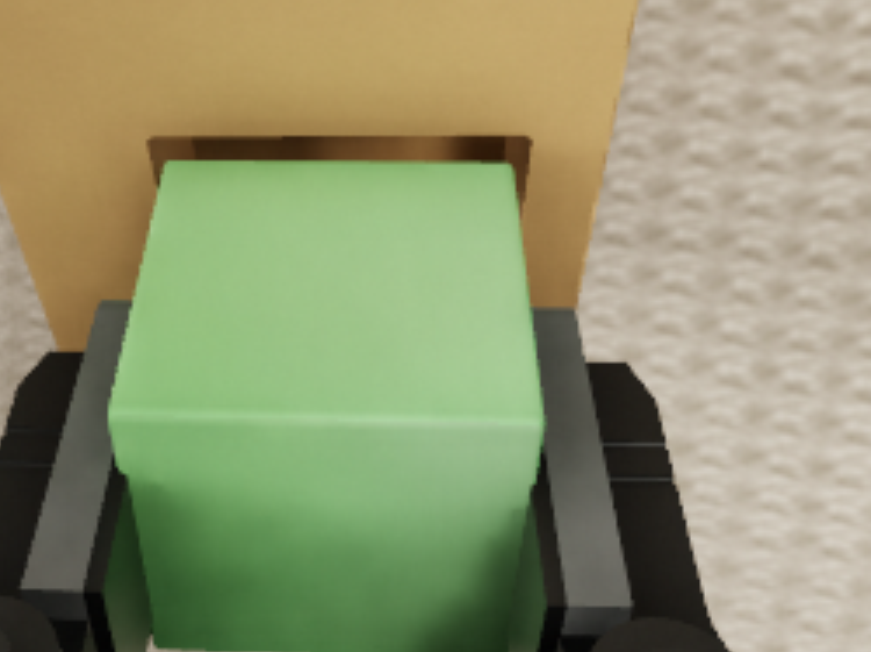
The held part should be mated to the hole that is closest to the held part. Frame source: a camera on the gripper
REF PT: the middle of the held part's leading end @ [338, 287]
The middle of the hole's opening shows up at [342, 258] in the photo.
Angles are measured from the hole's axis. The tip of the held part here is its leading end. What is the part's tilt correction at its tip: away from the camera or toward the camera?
The tip needs 10° toward the camera.
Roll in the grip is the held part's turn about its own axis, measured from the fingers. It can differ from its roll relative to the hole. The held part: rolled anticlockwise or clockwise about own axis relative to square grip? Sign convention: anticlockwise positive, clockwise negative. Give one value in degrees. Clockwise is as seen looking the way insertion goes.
1
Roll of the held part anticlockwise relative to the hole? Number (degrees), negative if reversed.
-1
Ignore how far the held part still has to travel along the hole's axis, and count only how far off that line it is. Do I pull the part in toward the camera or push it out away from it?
Push it out away from the camera, 4 mm.
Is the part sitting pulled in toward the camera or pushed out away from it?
Pulled in toward the camera, 4 mm.
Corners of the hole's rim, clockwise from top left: [145, 137], [533, 135], [503, 358], [193, 355]
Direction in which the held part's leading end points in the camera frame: [0.06, -0.67, 0.74]
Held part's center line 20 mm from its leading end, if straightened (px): [332, 441]
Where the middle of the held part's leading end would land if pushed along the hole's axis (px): [340, 236]
